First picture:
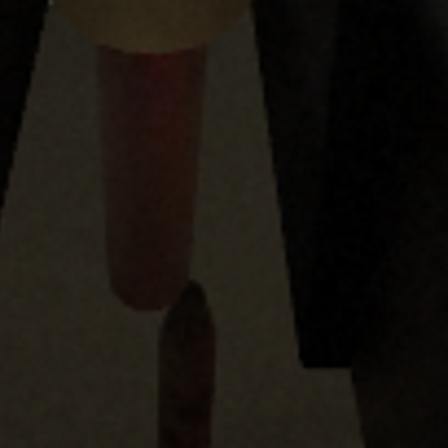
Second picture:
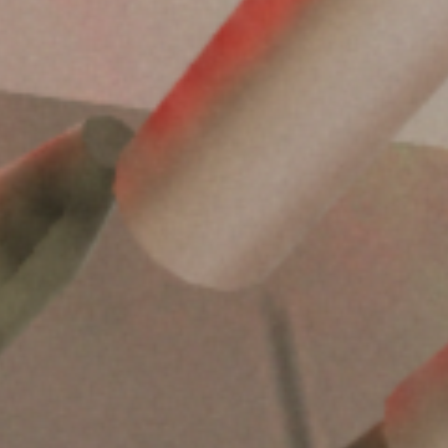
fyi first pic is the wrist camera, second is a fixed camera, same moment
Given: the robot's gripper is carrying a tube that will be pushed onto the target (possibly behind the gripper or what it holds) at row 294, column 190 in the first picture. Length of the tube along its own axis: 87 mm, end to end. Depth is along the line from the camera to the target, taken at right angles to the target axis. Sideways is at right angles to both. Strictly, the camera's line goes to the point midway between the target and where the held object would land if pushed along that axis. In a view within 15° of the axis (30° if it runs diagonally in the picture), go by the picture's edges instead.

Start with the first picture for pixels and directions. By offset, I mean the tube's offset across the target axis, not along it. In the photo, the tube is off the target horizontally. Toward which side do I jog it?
The right side

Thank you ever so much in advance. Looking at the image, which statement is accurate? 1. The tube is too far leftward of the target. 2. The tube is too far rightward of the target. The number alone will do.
1

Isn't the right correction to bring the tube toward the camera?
Yes

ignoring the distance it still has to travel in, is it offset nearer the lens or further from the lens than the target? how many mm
further from the lens, 3.4 mm

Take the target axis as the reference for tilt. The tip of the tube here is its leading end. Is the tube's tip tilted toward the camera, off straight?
No.

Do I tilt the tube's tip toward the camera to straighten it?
Yes.

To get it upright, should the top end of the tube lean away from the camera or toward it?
away
